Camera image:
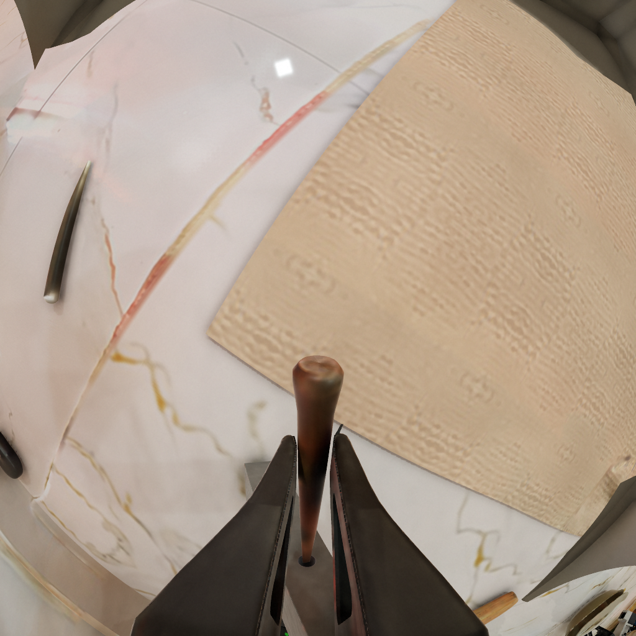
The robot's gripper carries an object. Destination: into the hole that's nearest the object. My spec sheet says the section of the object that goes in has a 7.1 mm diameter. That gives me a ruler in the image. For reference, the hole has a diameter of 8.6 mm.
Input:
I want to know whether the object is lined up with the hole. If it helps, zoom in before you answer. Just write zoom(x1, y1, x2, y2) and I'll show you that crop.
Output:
zoom(270, 510, 370, 610)
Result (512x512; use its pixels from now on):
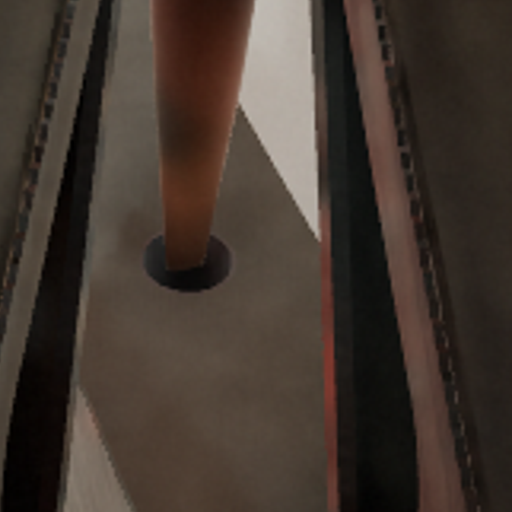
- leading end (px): (185, 267)
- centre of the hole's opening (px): (187, 260)
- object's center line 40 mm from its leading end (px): (201, 46)
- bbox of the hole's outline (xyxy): [142, 229, 232, 292]
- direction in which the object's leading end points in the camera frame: [-0.06, 0.95, 0.30]
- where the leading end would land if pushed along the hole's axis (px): (184, 276)
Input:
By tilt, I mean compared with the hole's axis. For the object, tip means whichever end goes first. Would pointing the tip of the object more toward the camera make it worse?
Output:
No
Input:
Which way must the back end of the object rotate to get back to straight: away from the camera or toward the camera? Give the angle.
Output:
Away from the camera, 12°
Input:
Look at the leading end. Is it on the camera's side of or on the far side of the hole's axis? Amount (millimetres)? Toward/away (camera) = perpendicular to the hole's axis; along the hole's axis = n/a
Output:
camera's side, 2.2 mm
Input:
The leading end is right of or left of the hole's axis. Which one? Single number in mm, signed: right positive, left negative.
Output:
-0.2
